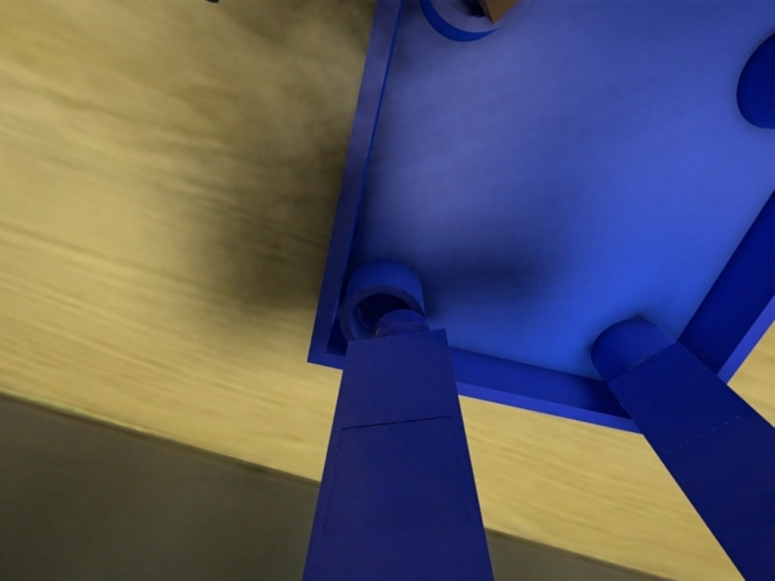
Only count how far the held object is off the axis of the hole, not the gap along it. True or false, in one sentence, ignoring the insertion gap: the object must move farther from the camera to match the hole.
False, it must not move farther from the camera.

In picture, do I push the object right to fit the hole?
No

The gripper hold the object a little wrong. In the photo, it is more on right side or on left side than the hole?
Right side
